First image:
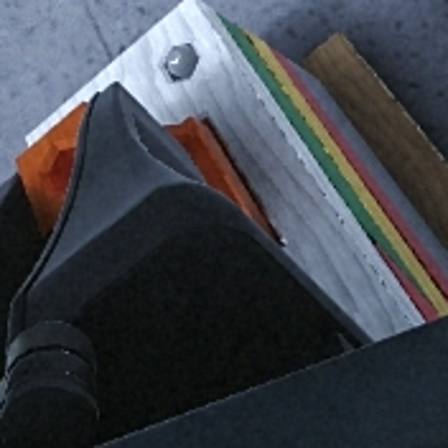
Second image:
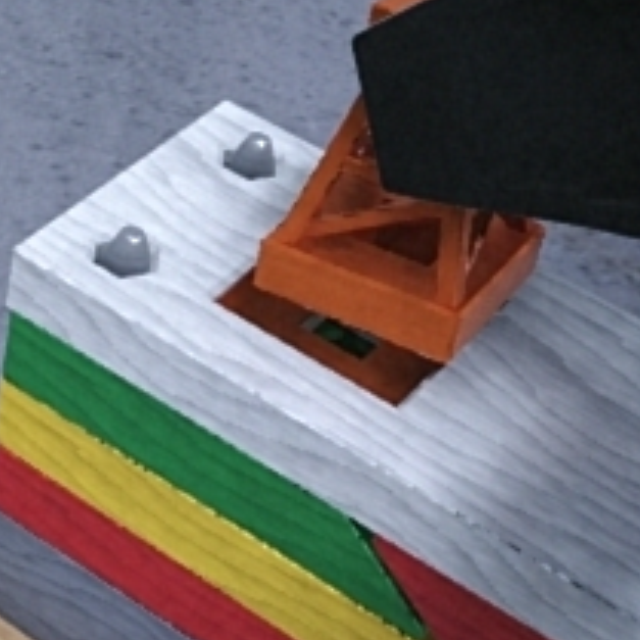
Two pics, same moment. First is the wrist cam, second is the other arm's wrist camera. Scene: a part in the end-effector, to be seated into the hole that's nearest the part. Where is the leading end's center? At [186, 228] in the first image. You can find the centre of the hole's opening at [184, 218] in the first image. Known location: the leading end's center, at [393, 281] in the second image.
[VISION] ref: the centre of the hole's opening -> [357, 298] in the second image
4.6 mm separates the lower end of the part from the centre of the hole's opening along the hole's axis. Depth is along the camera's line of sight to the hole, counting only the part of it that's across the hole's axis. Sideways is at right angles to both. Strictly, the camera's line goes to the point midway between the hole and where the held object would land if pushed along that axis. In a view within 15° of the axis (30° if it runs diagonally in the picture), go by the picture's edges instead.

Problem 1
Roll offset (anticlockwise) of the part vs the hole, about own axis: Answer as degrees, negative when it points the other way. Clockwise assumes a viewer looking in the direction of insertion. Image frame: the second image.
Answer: 2
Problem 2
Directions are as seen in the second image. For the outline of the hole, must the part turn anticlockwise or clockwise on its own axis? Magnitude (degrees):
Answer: 2 deg clockwise
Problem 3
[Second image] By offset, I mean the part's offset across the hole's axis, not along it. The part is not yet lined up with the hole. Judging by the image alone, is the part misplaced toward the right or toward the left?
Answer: Toward the right
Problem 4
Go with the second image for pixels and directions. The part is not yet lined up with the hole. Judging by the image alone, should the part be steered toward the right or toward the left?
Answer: Toward the left
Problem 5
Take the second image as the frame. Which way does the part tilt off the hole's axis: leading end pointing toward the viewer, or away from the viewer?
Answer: toward
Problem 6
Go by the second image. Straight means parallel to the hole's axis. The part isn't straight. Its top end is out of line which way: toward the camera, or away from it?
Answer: away
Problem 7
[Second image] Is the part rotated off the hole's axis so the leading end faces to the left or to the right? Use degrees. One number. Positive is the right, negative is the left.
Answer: 6
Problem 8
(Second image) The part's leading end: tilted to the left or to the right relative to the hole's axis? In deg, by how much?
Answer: 6 deg right
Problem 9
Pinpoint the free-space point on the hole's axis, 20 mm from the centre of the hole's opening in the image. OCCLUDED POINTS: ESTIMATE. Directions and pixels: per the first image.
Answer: [132, 205]
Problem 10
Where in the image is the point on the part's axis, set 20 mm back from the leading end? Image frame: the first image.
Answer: [131, 201]
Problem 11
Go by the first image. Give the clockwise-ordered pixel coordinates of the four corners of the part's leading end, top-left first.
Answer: [105, 212], [208, 126], [281, 246], [161, 342]
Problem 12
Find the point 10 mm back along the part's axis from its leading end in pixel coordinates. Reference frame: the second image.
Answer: [409, 219]
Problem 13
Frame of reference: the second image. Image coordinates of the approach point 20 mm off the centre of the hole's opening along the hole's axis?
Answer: [398, 183]
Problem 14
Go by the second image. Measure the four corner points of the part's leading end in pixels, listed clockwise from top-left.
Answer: [250, 288], [347, 205], [533, 275], [446, 369]
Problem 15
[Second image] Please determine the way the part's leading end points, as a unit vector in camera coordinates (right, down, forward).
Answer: [-0.05, 0.73, 0.68]
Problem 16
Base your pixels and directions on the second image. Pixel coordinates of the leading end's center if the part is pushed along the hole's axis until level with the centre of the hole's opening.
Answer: [384, 307]
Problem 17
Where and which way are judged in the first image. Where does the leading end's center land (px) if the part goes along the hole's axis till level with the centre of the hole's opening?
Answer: [197, 231]
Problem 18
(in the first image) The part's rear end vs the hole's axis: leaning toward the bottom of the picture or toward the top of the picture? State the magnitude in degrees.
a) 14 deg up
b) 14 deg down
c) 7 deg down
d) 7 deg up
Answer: d
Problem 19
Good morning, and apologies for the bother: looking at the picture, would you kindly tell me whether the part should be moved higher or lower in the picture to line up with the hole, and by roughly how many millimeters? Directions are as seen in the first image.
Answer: Higher, by 2 mm
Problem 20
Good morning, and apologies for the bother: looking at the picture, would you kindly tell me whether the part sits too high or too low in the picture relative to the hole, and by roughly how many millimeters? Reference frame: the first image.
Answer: Too low, by 2 mm
